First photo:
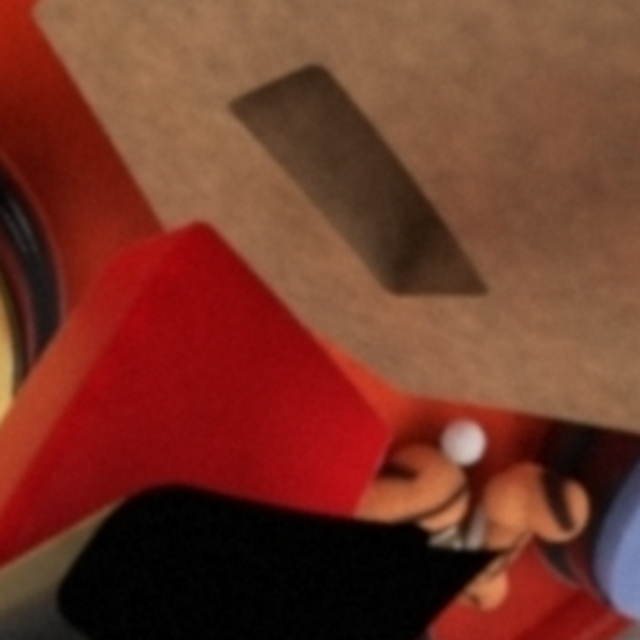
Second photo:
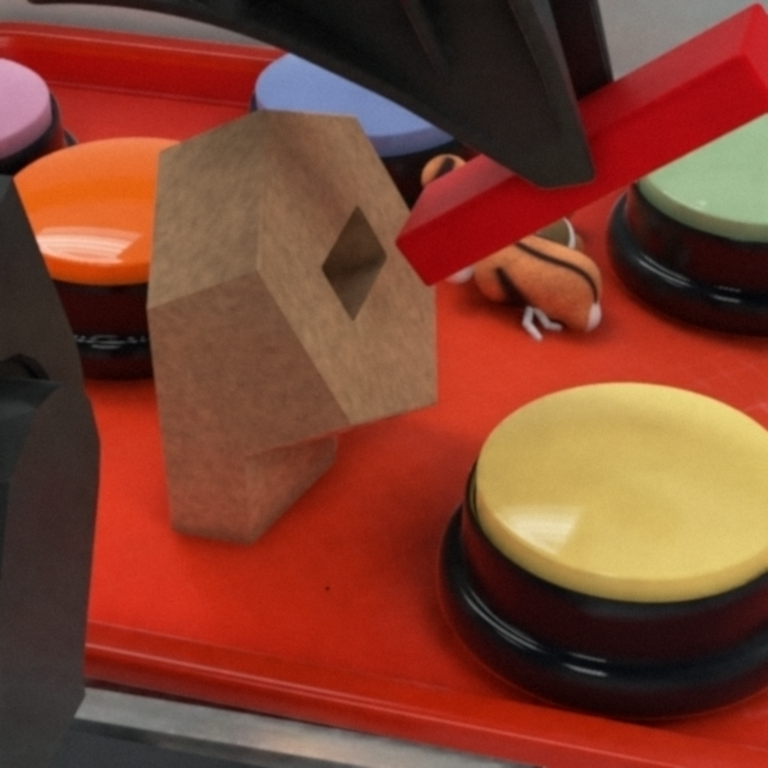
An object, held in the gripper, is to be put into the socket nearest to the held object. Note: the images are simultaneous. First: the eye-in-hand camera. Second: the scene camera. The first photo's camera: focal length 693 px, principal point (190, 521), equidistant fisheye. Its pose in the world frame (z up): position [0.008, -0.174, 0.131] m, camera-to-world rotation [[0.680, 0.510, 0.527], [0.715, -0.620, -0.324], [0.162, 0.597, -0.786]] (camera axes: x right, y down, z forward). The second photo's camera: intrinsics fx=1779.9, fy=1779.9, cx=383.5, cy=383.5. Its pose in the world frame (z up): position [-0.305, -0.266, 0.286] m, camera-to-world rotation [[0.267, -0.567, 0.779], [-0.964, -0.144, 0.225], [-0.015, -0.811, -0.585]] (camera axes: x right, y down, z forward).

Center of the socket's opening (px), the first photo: (362, 195)
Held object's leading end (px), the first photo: (264, 337)
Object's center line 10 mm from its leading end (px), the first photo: (213, 425)
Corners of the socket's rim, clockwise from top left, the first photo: (222, 104), (319, 59), (493, 296), (389, 296)
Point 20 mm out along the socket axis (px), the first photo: (259, 341)
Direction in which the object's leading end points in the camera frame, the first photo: [0.48, -0.85, 0.21]
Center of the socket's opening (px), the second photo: (355, 262)
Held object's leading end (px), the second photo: (425, 236)
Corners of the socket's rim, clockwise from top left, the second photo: (357, 203), (388, 256), (353, 323), (320, 268)
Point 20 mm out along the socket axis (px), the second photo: (427, 236)
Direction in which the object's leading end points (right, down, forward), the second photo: [-0.76, 0.37, 0.53]
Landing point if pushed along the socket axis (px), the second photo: (354, 261)
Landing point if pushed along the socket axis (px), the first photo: (363, 194)
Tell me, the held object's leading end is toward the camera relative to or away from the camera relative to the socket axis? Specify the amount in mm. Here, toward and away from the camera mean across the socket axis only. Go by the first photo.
0 mm
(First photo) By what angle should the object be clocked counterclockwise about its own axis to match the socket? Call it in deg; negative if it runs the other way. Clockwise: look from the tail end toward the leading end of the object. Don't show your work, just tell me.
1
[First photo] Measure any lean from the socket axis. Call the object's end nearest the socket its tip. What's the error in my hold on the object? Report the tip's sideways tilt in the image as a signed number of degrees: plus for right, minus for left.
-4°
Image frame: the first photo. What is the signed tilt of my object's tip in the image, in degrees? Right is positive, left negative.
-4°
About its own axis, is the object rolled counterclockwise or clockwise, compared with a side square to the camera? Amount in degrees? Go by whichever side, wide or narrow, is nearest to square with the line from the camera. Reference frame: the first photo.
32° clockwise
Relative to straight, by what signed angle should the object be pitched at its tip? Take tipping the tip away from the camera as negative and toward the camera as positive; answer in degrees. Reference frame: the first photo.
+8°
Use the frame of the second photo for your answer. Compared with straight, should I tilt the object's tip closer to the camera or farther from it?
Closer to the camera.
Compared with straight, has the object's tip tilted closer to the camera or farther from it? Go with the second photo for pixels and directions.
Farther from the camera.
